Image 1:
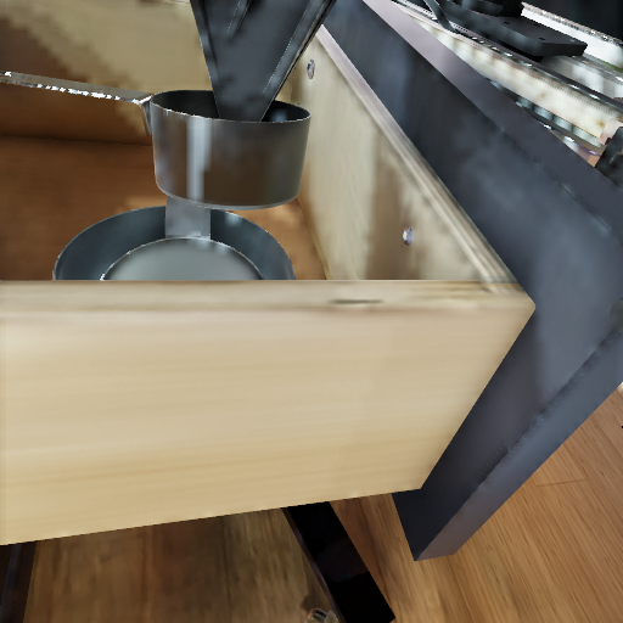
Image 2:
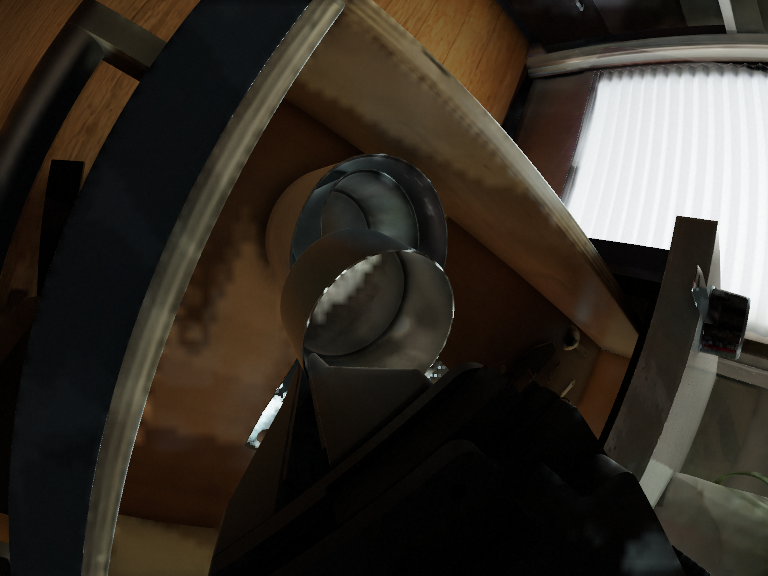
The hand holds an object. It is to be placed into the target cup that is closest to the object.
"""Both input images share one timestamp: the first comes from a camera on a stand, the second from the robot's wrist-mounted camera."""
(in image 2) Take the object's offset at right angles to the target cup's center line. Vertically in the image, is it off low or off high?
Low
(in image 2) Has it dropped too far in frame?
Yes
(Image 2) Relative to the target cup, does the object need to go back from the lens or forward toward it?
Back from the lens, 21 mm.
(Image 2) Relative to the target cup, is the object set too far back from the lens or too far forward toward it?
Too far forward toward the lens, 21 mm.
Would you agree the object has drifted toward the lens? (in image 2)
Yes
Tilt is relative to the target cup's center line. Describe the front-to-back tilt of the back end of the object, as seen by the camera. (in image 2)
Leaning toward the camera
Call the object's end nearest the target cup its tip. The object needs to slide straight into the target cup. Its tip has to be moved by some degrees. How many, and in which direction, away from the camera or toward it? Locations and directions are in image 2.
2 degrees, toward the camera.
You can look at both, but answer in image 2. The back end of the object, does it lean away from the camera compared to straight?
No
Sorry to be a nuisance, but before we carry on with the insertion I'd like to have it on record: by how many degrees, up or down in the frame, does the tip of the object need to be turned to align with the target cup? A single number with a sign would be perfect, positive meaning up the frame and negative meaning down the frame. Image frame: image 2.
-12°
